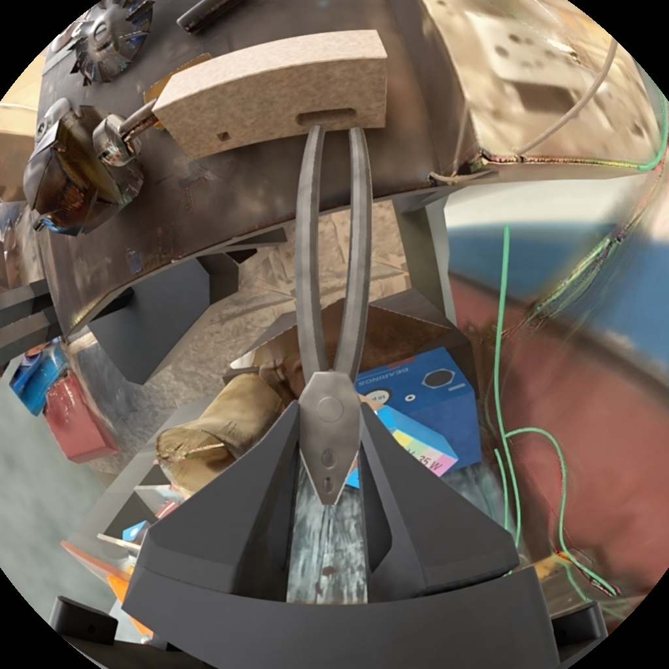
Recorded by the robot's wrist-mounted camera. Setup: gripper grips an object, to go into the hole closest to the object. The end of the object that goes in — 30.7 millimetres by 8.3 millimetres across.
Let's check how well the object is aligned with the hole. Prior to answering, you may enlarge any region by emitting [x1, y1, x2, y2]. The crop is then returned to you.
[190, 0, 520, 330]
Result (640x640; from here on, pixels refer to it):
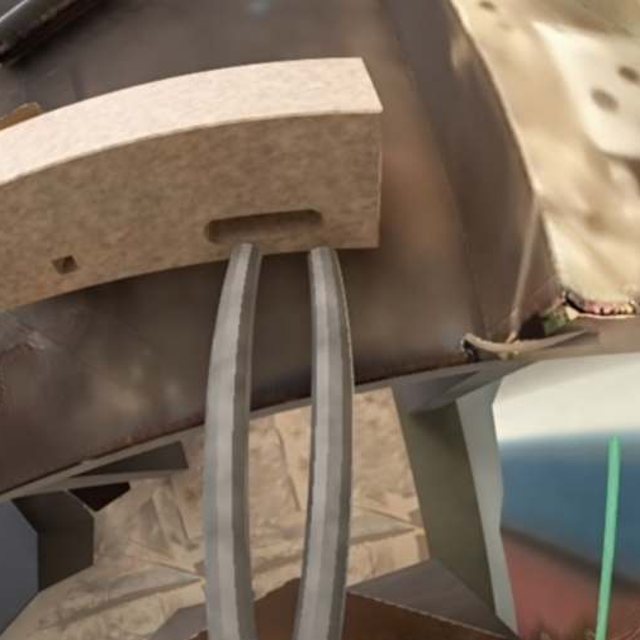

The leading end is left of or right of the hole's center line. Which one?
right

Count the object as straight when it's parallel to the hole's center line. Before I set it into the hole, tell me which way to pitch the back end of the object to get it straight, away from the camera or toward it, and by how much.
Toward the camera by 7°

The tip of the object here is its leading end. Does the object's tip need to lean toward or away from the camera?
It needs to lean away from the camera.

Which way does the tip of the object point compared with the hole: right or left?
Right

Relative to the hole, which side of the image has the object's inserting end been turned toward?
Right

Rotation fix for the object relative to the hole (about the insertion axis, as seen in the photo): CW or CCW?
CCW

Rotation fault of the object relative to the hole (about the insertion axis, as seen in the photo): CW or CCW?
CW

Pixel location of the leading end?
[285, 252]

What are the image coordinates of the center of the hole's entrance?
[263, 226]

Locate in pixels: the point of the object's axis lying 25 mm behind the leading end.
[282, 330]

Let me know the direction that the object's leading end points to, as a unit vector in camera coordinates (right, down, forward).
[0.03, -1.00, 0.01]

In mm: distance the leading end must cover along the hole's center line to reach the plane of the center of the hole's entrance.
11.4 mm

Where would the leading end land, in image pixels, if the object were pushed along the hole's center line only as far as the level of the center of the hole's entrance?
[283, 225]
